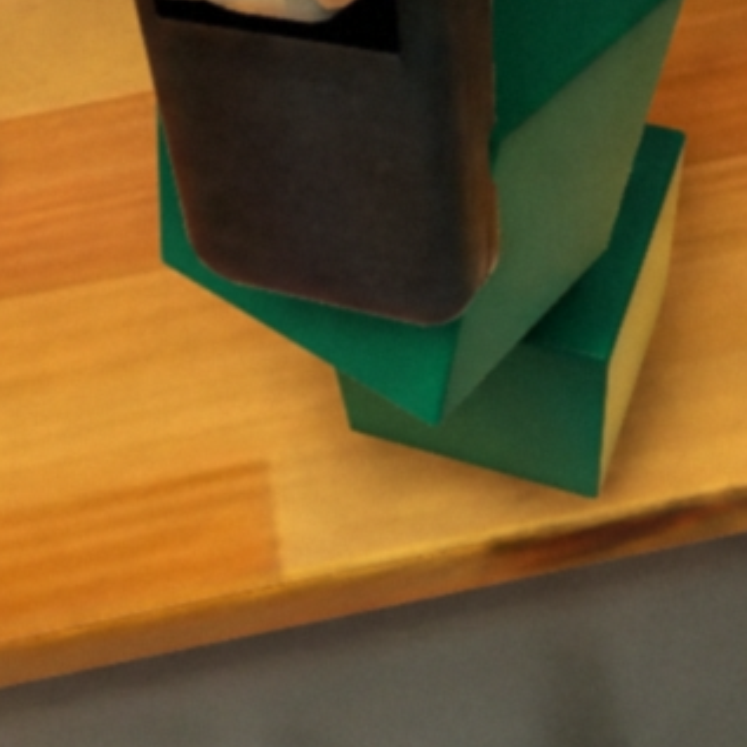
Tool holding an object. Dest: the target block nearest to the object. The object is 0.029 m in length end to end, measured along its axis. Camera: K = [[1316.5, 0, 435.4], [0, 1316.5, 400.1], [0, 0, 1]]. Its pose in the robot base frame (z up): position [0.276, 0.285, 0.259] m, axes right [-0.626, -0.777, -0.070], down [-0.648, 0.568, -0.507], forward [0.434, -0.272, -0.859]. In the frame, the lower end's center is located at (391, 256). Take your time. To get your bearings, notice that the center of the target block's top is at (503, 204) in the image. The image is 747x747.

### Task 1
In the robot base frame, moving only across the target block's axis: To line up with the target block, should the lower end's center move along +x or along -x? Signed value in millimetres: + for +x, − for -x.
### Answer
+2.5

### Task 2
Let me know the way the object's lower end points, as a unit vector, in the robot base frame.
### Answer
[-0.02, 0.27, -0.96]

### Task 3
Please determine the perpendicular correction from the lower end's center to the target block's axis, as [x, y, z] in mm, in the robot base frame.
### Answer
[2.5, -15.0, 0.0]

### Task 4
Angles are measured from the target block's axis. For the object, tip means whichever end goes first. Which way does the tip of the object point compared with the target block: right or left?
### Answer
Left

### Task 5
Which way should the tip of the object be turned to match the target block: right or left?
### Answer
Right

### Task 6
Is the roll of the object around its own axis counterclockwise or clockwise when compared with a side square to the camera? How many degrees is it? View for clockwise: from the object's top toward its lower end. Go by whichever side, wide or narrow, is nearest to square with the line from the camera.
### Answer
Clockwise, 29.6°

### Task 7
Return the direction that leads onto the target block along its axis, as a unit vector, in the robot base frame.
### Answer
[0.00, 0.00, -1.00]

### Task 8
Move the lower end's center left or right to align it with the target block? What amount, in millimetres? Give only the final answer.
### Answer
Right, 10.9 mm

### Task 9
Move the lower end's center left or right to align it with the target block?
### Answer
Right

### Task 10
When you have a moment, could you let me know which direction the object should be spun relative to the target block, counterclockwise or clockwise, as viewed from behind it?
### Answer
Counterclockwise

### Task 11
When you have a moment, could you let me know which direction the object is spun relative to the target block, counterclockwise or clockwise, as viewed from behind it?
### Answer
Clockwise

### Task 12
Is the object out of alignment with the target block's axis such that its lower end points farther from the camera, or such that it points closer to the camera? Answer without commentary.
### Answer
Closer

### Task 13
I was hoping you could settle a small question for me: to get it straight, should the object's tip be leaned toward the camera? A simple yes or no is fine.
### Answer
No

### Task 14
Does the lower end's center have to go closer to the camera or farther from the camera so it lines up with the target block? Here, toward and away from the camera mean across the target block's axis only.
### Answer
Farther

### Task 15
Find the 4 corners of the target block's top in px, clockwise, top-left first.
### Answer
(413, 68), (689, 127), (609, 363), (307, 285)

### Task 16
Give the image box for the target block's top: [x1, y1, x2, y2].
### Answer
[307, 68, 689, 363]

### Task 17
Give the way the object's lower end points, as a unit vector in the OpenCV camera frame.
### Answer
[-0.13, 0.66, 0.74]

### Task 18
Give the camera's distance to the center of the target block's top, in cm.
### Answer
13.1 cm

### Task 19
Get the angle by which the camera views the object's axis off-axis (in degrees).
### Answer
47.8°

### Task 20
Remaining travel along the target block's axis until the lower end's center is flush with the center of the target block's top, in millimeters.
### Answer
7.6 mm

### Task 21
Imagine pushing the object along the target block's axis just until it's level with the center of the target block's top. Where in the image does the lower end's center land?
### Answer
(399, 304)
